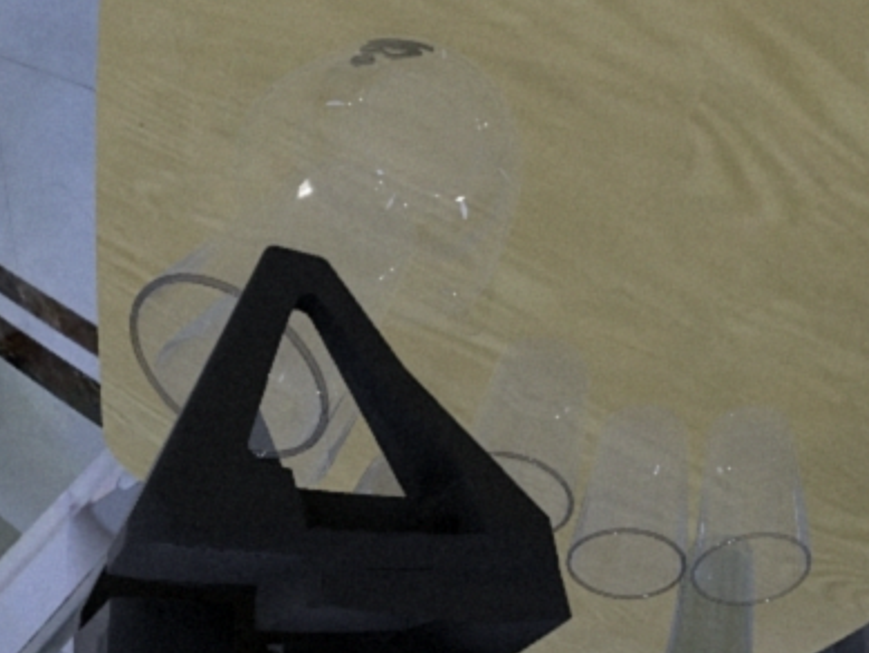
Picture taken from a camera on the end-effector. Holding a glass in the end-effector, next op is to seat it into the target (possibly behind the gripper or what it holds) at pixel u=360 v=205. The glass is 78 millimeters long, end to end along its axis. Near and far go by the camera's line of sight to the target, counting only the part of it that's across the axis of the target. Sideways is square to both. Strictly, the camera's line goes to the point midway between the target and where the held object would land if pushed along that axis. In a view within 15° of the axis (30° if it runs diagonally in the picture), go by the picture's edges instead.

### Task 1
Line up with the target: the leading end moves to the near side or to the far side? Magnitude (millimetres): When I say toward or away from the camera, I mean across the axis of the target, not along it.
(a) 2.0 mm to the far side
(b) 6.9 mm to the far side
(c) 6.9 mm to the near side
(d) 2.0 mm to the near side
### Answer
c

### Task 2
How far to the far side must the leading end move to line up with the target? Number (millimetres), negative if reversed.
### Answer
-6.9

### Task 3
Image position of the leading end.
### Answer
x=348, y=223

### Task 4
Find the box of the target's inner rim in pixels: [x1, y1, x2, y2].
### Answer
[239, 66, 502, 322]

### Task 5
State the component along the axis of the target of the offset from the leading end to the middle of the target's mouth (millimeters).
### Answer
2.5

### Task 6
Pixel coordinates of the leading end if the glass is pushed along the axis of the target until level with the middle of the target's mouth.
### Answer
x=351, y=220

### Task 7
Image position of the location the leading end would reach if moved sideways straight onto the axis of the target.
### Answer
x=357, y=209
